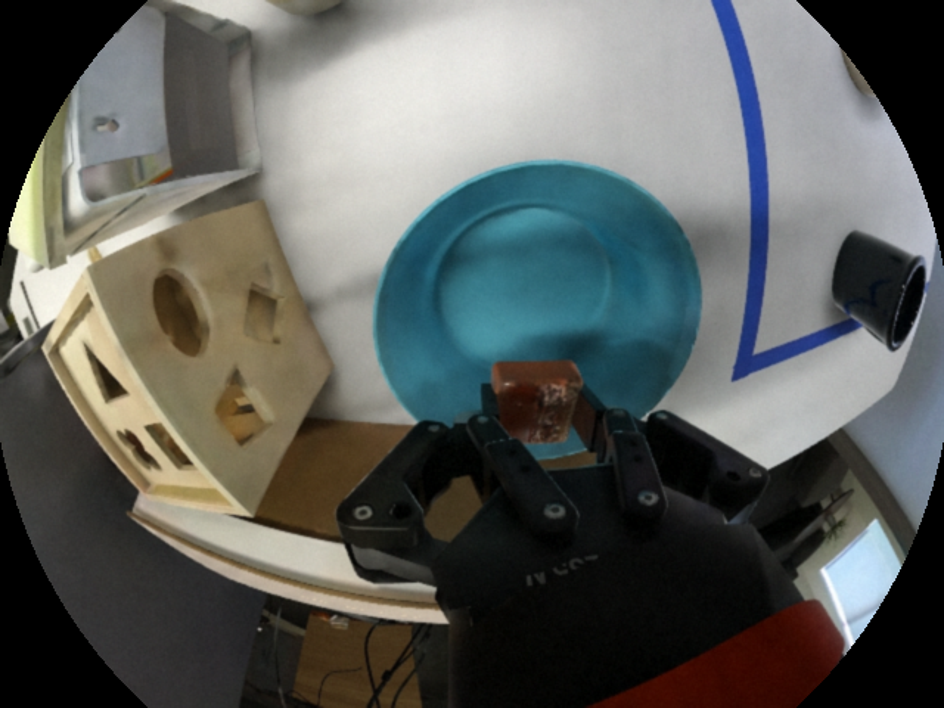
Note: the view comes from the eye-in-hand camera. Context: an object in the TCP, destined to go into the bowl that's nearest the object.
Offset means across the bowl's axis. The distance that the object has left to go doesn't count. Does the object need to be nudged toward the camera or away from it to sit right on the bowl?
Toward it
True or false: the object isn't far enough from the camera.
False
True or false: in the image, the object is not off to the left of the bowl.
False
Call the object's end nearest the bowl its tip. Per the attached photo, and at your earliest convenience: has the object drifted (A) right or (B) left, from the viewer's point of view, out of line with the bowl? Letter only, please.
B
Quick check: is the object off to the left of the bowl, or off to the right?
It's off to the left.
